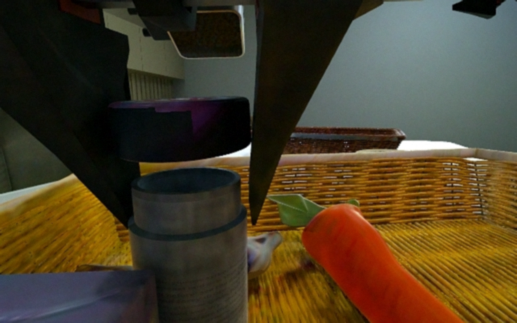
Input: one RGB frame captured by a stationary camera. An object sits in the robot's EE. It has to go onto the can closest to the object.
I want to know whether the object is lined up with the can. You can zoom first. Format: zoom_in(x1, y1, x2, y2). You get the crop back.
zoom_in(50, 20, 290, 260)
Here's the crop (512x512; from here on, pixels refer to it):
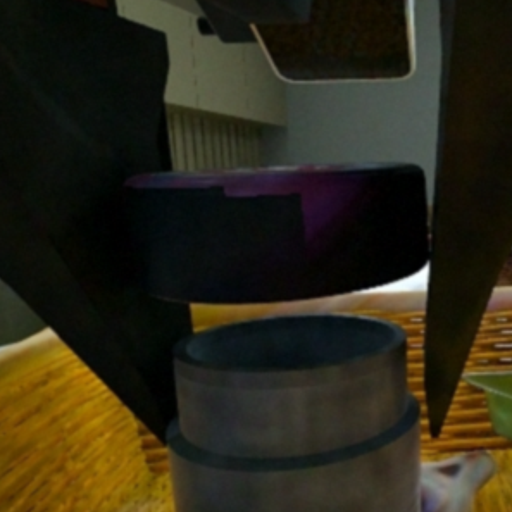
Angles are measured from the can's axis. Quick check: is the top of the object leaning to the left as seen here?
Yes.
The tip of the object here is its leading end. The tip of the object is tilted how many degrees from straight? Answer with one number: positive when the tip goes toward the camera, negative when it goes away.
-4.7°
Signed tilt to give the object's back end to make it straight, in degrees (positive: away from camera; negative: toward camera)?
+4.7°
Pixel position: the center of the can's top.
[296, 336]
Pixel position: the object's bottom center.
[293, 266]
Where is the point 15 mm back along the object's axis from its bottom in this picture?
[284, 182]
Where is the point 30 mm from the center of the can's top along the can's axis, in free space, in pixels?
[286, 165]
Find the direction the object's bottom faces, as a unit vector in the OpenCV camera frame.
[0.03, 0.96, 0.28]
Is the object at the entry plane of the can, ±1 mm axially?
No
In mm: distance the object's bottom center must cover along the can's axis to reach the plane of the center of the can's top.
12.3 mm
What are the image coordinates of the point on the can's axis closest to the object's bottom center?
[292, 268]
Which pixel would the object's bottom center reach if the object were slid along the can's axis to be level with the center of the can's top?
[297, 332]
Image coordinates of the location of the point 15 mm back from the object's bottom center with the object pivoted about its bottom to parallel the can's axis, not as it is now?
[289, 181]
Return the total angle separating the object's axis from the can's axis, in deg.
5.6 degrees
